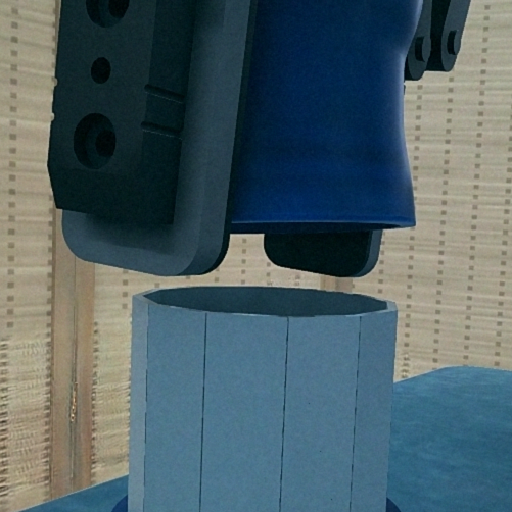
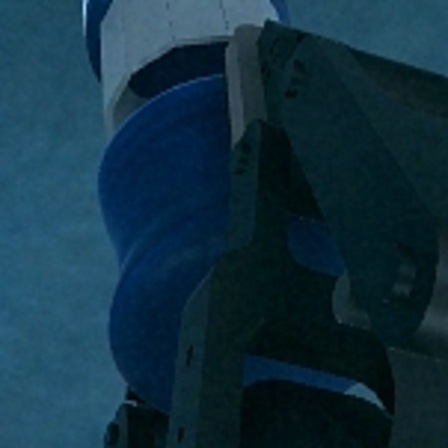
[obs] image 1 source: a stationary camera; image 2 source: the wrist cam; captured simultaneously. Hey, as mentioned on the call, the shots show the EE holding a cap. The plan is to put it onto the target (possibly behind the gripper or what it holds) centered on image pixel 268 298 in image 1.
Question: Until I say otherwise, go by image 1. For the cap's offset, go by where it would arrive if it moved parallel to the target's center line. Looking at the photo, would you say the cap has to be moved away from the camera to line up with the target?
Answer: No
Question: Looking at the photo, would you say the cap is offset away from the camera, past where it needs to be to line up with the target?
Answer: Yes
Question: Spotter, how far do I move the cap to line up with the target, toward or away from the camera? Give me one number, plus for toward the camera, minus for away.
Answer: +5 mm
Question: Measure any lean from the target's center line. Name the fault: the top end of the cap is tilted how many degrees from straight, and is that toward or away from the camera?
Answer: 3 degrees away from the camera
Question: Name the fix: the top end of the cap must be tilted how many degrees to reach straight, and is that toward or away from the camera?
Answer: 3 degrees toward the camera
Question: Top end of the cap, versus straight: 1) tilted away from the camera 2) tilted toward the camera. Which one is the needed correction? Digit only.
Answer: 2
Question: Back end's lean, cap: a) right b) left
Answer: b
